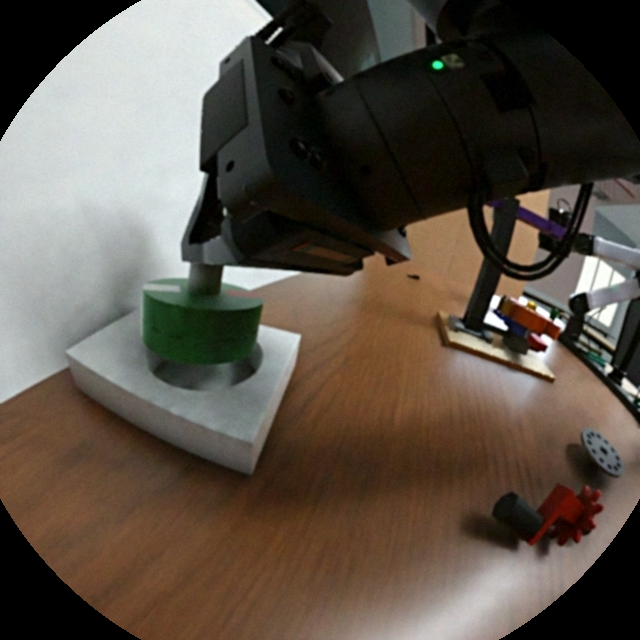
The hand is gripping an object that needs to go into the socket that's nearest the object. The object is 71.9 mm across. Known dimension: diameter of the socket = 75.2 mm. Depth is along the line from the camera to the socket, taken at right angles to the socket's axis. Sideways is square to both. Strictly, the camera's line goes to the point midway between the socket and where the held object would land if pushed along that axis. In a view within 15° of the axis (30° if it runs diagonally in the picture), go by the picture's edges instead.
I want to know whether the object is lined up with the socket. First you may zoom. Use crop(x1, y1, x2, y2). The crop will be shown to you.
crop(60, 170, 360, 470)
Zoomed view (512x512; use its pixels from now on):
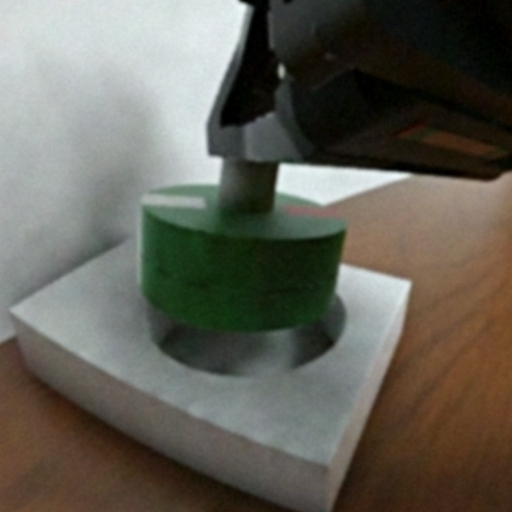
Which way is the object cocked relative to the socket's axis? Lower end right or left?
left
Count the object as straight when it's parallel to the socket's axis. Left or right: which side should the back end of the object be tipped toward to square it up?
Left
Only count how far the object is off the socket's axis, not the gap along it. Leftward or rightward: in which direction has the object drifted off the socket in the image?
Leftward
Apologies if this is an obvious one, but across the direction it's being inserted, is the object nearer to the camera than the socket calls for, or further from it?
further
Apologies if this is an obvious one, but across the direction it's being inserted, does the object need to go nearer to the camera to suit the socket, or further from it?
nearer
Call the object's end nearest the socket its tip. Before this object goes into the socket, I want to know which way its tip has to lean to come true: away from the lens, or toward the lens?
Away from the lens
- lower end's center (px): [237, 282]
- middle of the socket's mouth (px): [245, 307]
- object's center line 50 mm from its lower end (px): [254, 140]
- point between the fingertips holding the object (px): [242, 141]
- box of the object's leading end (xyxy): [138, 249, 334, 332]
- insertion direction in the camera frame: [-0.20, 0.90, 0.38]
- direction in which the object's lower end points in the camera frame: [-0.23, 0.94, 0.26]
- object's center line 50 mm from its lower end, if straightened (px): [242, 142]
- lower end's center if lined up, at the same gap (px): [244, 287]
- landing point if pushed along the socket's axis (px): [237, 302]
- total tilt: 8°
